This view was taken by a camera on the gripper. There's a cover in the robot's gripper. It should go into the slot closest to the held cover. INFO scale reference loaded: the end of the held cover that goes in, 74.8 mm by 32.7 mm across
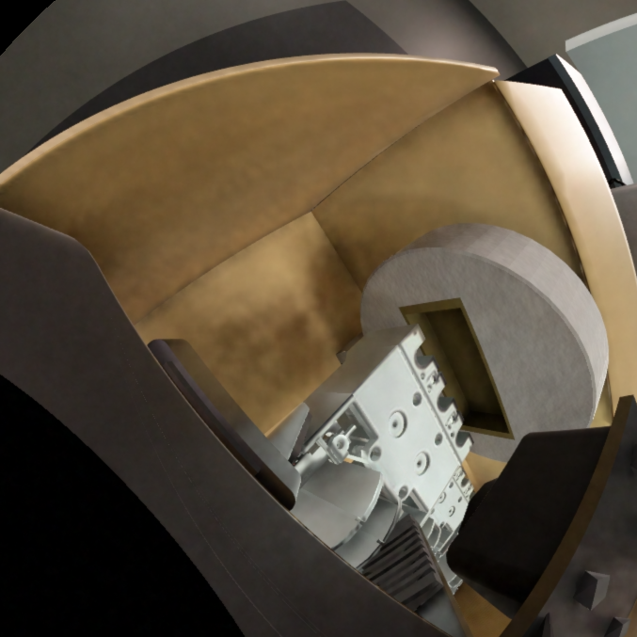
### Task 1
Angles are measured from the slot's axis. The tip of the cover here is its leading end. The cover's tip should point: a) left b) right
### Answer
b
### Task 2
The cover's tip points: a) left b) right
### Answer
a
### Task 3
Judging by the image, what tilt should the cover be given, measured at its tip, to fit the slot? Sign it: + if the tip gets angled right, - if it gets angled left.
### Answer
3.4°
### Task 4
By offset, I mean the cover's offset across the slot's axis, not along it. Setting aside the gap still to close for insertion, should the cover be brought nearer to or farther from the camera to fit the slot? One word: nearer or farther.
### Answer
nearer
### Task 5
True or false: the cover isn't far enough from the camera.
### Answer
False
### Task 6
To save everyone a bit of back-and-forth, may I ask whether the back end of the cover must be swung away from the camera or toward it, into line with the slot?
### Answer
Away
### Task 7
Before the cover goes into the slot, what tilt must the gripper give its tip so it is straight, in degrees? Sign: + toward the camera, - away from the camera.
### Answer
+5.2°
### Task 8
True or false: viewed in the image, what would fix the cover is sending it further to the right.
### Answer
True
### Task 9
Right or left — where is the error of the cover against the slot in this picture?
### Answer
Left
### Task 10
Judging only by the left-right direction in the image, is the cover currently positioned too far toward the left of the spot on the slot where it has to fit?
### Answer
Yes
